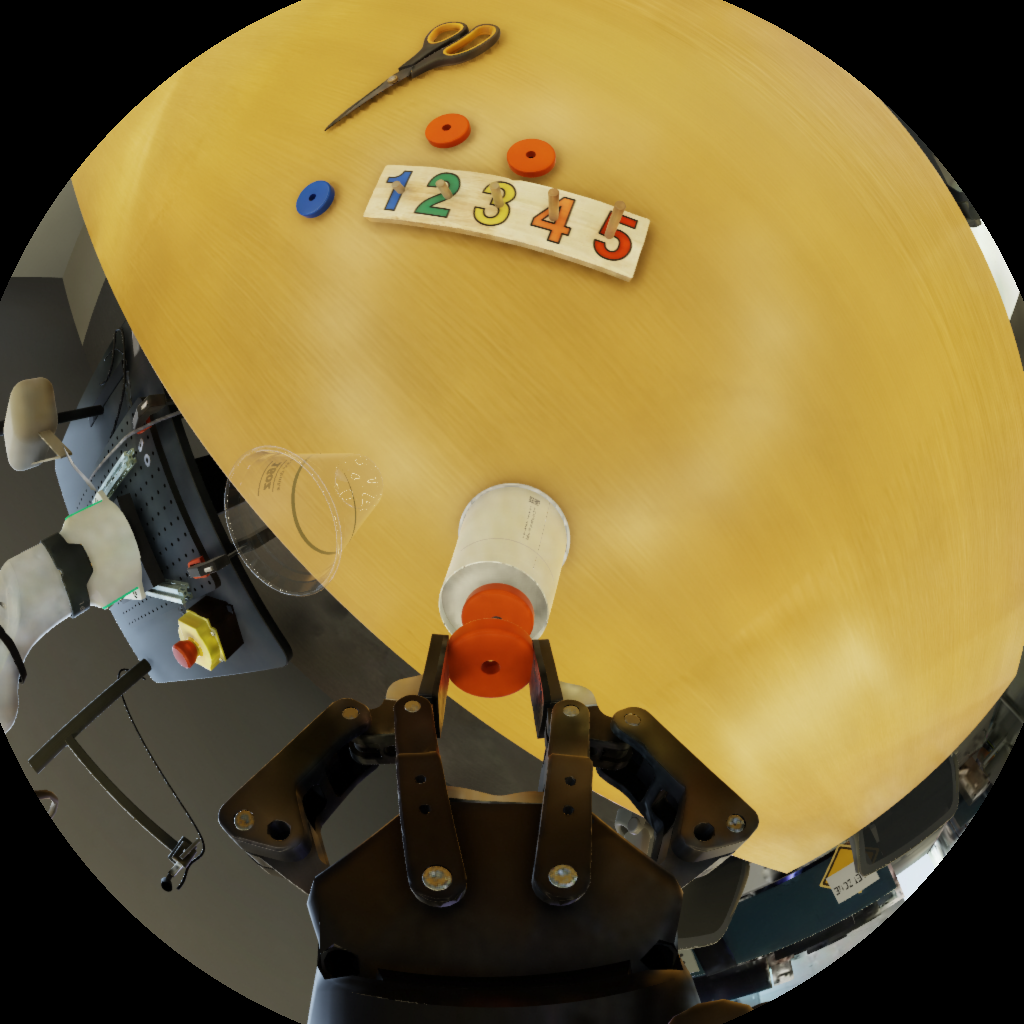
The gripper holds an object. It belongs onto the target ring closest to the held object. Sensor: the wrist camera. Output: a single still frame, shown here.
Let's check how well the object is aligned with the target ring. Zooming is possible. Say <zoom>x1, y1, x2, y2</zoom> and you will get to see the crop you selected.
<zoom>430, 520, 610, 700</zoom>
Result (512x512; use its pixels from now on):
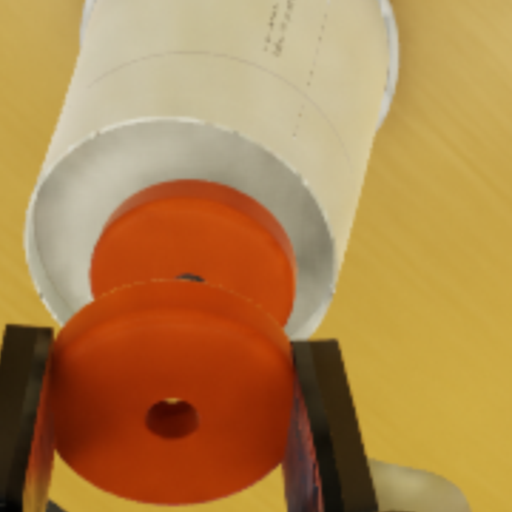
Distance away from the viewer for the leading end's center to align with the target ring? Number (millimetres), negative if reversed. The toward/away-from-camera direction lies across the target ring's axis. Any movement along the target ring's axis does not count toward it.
8
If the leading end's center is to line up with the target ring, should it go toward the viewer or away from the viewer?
Away
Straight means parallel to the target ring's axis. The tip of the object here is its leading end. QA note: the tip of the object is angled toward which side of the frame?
Left
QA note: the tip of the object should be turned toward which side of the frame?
Right
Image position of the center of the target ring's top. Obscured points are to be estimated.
[189, 292]
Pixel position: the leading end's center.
[172, 377]
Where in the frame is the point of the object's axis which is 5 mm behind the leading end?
[172, 398]
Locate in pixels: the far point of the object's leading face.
[149, 465]
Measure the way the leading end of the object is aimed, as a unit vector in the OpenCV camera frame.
[-0.05, -0.31, 0.95]
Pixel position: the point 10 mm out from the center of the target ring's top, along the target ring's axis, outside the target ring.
[180, 324]
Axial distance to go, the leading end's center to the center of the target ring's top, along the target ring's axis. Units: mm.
34 mm
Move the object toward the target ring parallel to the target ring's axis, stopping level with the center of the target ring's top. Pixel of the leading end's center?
[202, 257]
